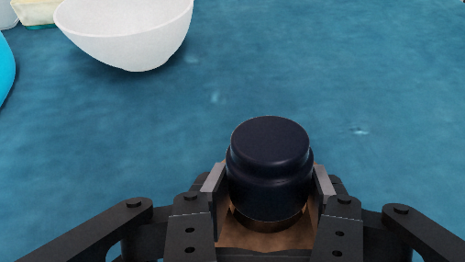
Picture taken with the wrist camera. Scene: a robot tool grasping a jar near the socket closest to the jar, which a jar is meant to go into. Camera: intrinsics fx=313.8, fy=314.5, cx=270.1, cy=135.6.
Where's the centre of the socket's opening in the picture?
(267, 197)

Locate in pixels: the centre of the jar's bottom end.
(269, 190)

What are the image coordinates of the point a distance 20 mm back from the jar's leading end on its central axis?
(269, 161)

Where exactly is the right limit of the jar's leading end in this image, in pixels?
(308, 190)

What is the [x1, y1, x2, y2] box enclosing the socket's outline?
[229, 166, 306, 233]

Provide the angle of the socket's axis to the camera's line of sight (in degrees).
33

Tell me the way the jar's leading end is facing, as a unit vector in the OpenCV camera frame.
[-0.02, 0.79, 0.62]

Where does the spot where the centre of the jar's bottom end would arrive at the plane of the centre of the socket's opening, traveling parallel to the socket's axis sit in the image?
(269, 201)

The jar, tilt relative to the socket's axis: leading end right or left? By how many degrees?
1 degree left

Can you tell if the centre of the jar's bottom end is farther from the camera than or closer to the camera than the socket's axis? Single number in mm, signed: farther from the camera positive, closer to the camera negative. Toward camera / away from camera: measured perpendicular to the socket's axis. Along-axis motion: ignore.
-2.4

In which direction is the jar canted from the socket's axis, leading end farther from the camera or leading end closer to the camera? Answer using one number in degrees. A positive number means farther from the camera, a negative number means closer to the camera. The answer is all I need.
-8

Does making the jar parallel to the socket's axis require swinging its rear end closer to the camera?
yes
